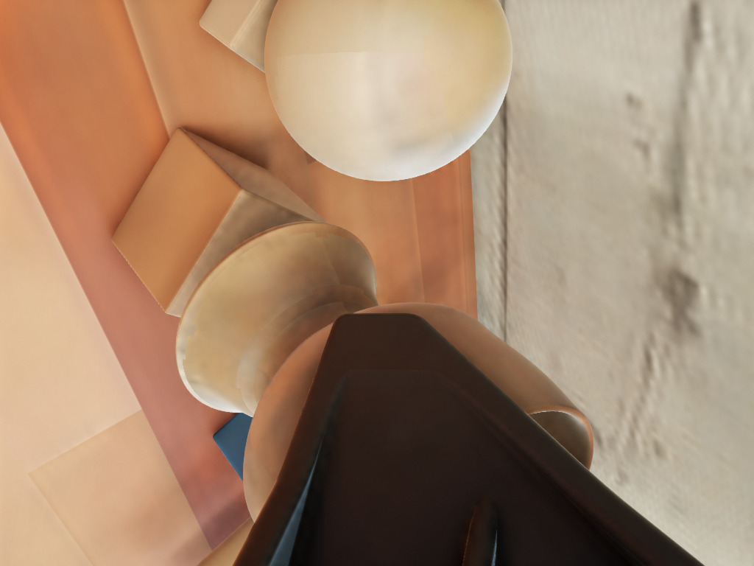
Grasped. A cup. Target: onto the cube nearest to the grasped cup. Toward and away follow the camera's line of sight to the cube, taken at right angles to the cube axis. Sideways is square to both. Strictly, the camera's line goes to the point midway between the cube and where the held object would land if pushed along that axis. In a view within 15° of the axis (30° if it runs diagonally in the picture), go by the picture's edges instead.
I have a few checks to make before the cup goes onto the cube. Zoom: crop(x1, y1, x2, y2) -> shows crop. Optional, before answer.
crop(0, 50, 430, 480)
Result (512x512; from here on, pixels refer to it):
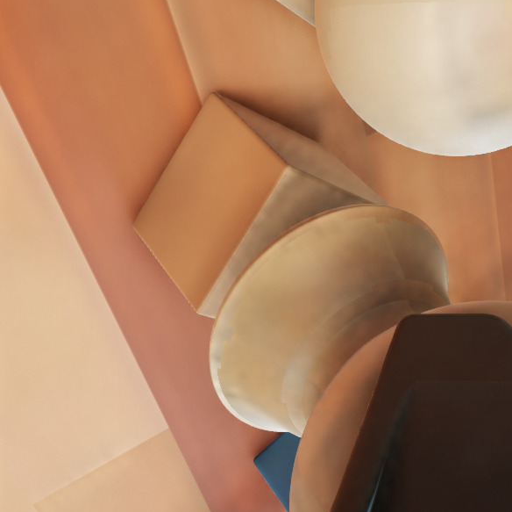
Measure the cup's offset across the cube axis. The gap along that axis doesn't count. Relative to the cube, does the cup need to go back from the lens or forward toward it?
Back from the lens, 5.8 mm.
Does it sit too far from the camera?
No.
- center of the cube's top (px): x=304, y=264
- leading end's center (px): x=329, y=316
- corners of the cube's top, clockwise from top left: x=290, y=164, x=404, y=218, x=315, y=349, x=194, y=313
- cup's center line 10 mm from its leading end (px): x=362, y=353
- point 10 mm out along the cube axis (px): x=332, y=295
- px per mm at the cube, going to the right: 5.9
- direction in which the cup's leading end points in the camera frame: [-0.56, -0.53, 0.64]
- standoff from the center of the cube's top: 18.4 mm
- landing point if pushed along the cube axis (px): x=275, y=255
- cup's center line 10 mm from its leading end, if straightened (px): x=362, y=353
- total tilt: 1°
